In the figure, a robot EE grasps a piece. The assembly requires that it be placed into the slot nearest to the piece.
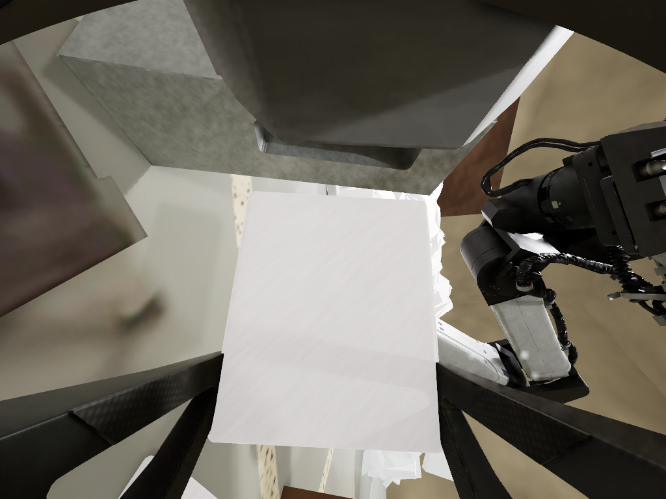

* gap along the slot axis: 33.2 mm
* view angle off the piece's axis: 62°
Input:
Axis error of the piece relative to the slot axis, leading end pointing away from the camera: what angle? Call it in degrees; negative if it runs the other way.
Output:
-4
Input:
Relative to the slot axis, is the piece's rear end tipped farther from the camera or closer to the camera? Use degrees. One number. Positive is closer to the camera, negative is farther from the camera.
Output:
-4
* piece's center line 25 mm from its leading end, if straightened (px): (336, 249)
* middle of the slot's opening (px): (339, 147)
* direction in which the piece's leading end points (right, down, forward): [0.05, -0.96, 0.29]
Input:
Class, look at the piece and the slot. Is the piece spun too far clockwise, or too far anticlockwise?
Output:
anticlockwise
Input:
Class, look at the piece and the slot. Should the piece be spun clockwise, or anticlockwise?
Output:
clockwise
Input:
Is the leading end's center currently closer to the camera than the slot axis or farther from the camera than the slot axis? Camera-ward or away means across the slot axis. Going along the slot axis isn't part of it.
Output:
farther
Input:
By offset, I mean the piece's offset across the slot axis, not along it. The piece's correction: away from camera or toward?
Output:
Toward the camera.
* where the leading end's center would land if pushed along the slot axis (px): (339, 150)
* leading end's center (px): (337, 202)
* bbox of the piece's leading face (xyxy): [248, 188, 427, 214]
